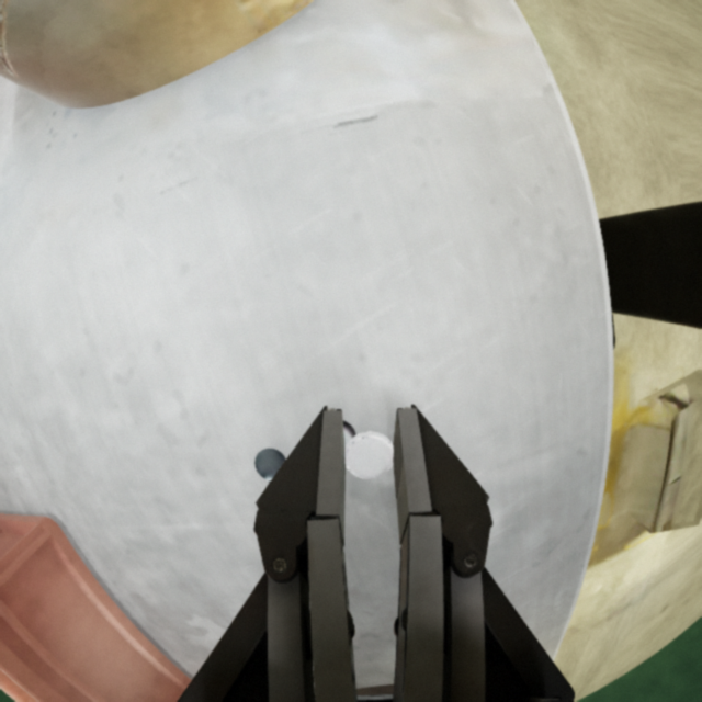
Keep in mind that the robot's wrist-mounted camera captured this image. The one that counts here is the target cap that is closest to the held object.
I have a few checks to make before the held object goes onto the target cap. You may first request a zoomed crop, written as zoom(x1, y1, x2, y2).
zoom(290, 330, 480, 520)
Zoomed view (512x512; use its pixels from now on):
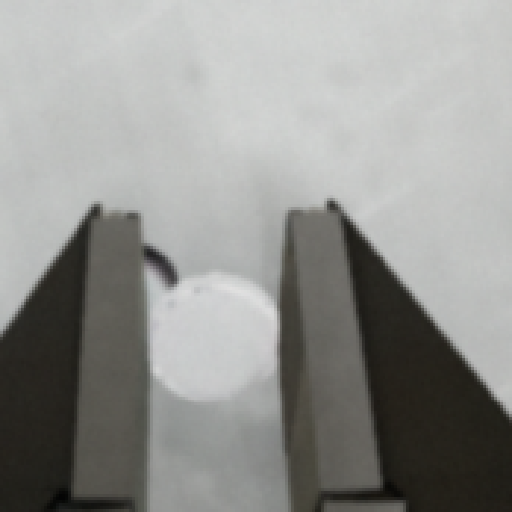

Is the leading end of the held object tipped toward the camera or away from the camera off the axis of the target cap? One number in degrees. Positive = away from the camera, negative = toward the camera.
0.0

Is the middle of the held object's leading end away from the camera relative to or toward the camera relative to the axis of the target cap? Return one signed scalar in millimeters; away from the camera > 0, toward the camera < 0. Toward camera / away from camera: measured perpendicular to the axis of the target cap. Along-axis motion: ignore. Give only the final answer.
-5.5

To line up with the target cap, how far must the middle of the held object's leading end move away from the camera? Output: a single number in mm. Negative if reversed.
5.5

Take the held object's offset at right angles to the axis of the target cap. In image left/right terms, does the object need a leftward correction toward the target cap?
Yes

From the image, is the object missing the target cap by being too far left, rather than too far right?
No
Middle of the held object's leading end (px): (213, 336)
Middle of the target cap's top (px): (122, 298)
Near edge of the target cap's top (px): (119, 244)
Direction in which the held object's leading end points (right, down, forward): [-0.03, -0.19, 0.98]
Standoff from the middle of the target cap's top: 24.3 mm
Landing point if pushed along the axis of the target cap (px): (203, 265)
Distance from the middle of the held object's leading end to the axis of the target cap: 14.5 mm
